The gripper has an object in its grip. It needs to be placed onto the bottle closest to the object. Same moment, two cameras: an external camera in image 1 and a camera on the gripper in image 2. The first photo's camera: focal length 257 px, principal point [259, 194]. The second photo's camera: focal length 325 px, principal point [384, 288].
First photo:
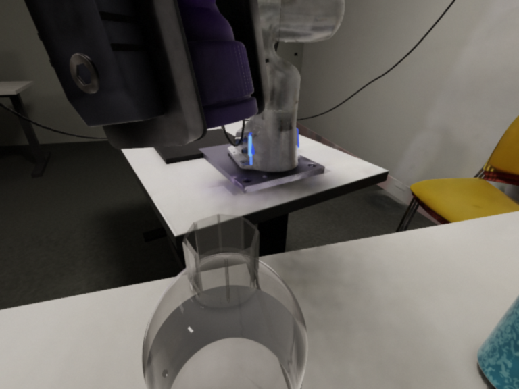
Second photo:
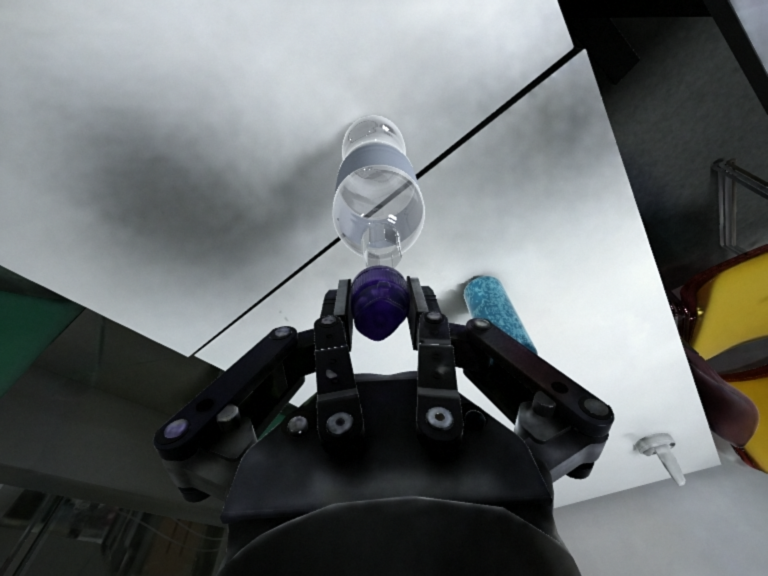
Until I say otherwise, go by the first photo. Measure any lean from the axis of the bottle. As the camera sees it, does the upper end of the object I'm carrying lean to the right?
No
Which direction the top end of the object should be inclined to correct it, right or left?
It should be inclined to the right.
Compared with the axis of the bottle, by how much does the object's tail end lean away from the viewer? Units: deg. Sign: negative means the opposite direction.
6
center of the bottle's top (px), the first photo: [221, 234]
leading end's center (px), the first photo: [199, 122]
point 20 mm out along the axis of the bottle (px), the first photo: [218, 183]
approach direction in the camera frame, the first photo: [-0.03, 0.88, 0.48]
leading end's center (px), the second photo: [379, 291]
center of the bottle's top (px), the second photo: [381, 256]
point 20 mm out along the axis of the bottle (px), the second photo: [383, 274]
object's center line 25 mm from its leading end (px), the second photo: [380, 316]
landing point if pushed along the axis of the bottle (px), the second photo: [376, 252]
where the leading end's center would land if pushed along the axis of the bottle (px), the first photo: [209, 237]
